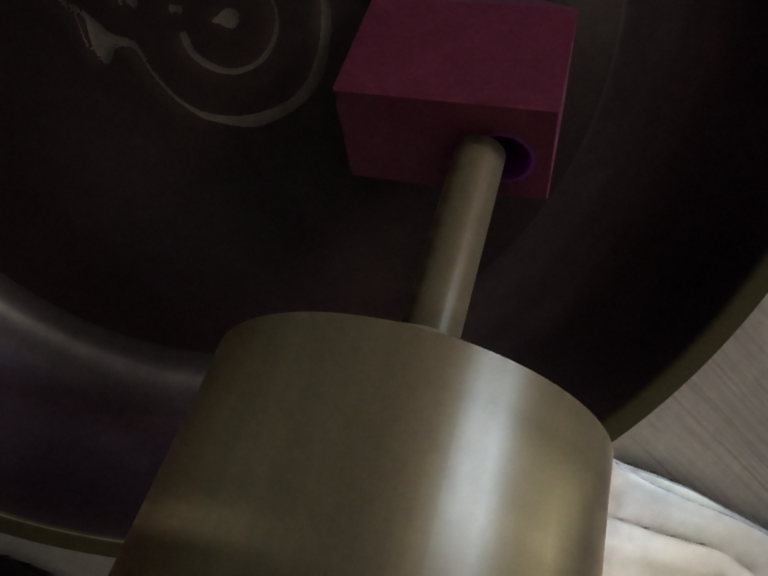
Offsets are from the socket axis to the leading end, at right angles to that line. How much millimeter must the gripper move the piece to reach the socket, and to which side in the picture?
4 mm to the right
